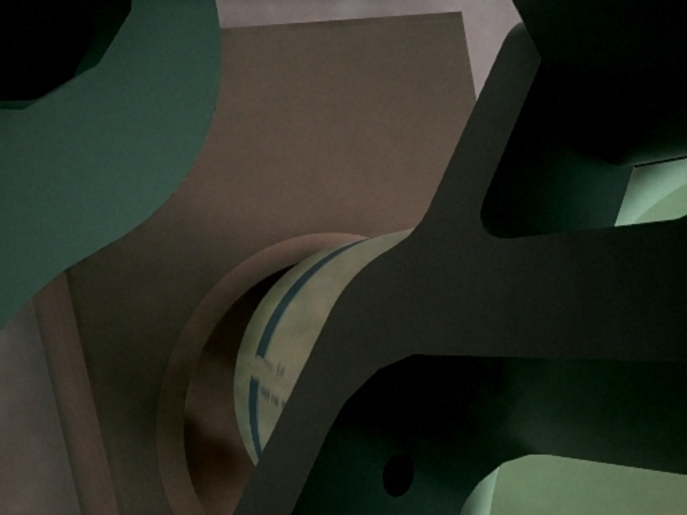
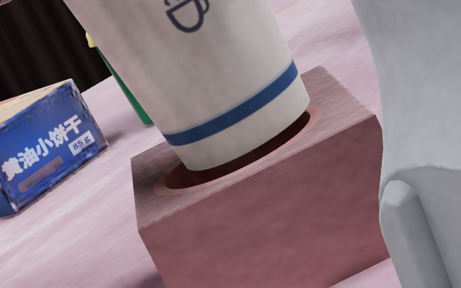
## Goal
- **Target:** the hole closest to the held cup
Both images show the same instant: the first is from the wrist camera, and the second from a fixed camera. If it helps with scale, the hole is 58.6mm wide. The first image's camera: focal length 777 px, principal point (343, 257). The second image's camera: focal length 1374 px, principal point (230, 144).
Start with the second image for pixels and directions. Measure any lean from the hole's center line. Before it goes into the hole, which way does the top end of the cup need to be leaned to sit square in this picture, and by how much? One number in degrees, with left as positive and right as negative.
-3.6°
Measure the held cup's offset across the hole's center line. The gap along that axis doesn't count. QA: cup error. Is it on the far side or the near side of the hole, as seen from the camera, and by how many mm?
Far side, 5 mm
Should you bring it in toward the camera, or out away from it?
In toward the camera
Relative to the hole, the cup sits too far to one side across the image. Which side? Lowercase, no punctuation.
right
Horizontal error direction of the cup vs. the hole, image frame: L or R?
R
